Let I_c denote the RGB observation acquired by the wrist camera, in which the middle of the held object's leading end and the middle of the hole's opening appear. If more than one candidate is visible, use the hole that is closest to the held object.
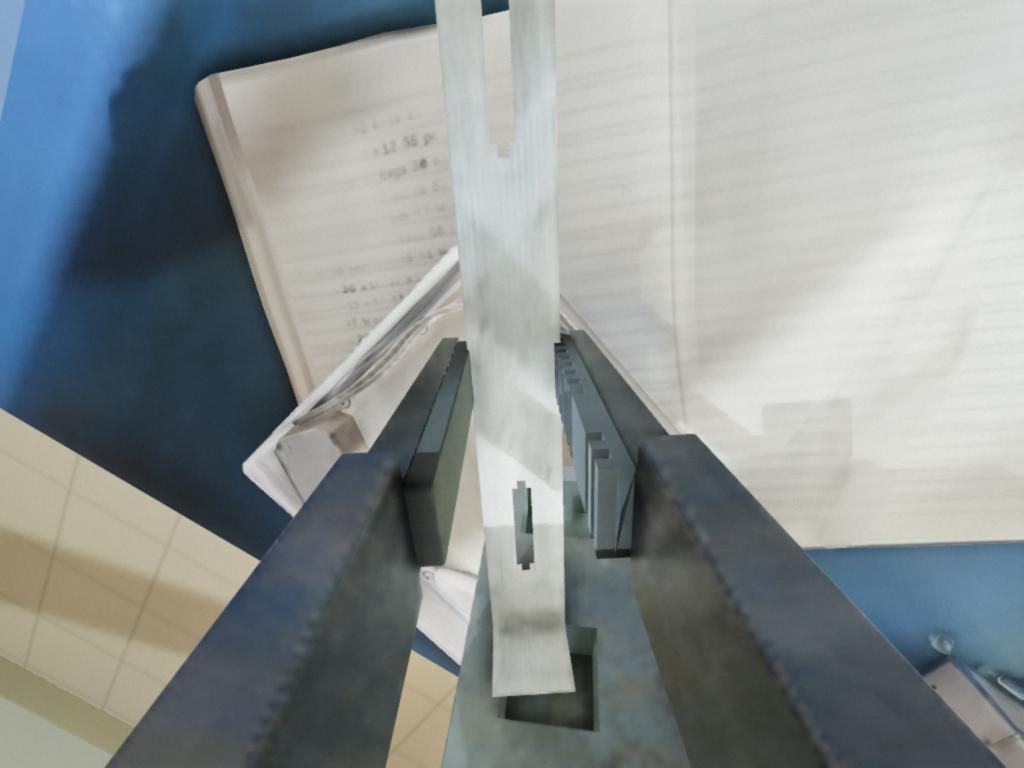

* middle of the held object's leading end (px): [531, 657]
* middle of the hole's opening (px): [550, 670]
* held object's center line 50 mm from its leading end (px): [521, 484]
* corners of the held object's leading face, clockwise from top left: [493, 628], [564, 624], [575, 691], [492, 697]
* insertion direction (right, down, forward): [0.05, 0.79, 0.62]
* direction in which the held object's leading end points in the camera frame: [0.05, 0.94, 0.35]
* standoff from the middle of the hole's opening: 7.5 mm
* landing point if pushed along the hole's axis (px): [531, 669]
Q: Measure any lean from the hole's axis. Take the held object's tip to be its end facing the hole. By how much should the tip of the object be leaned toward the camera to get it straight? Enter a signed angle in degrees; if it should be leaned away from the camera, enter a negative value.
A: -18°
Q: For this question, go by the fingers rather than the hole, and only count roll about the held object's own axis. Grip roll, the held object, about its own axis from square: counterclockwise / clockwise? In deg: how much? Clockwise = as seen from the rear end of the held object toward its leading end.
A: counterclockwise, 1°
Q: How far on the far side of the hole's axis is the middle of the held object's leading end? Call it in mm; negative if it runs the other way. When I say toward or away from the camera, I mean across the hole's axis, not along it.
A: +0.1
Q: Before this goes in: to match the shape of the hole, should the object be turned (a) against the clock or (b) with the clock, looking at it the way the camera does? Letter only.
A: b
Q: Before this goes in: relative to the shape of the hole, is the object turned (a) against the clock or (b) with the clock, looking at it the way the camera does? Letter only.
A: a
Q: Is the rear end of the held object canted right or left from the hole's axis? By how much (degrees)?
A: left, 1°
